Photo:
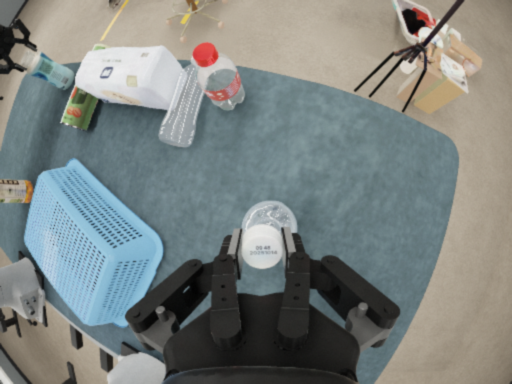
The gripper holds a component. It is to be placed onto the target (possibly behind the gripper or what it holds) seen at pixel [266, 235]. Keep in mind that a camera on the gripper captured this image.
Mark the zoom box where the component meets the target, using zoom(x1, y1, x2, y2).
zoom(200, 180, 300, 280)
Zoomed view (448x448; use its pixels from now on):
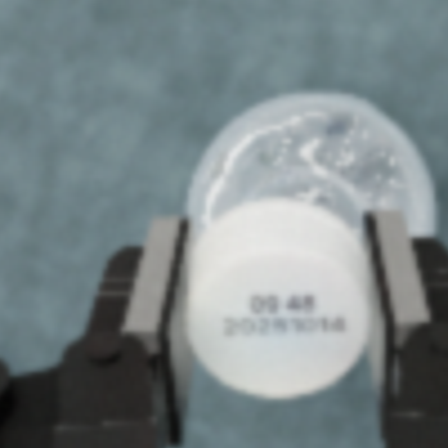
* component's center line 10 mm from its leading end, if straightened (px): (272, 290)
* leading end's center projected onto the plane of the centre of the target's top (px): (294, 247)
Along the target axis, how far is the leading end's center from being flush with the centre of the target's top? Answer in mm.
Can't tell exactly when looking along the axis: about 29 to 51 mm. A look from the side would settle it.
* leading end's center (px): (278, 278)
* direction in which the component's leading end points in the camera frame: [0.03, -0.33, 0.94]
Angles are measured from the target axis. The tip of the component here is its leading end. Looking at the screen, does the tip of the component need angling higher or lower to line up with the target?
Lower
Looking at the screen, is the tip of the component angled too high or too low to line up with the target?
Too high
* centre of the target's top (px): (297, 246)
